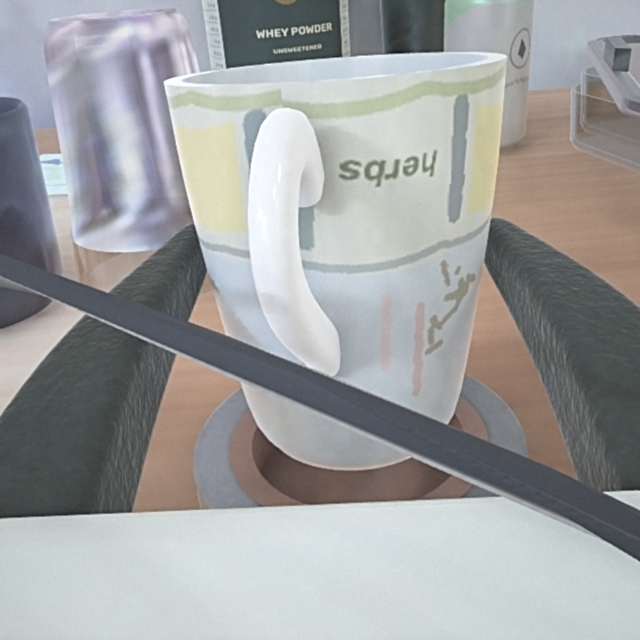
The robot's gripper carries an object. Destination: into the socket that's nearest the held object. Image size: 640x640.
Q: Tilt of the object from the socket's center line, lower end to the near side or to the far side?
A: near side
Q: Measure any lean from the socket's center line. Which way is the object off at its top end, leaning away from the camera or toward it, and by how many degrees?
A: Away from the camera, 4°
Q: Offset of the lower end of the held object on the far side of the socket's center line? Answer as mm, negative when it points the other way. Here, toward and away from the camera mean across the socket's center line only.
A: -0.2
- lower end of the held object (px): [354, 418]
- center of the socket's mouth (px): [357, 435]
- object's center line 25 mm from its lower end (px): [349, 333]
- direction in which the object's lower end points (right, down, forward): [0.07, 0.91, 0.40]
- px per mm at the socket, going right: 3.7
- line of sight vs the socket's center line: 52°
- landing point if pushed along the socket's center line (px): [355, 436]
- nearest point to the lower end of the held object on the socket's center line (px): [356, 418]
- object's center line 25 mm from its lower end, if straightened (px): [349, 336]
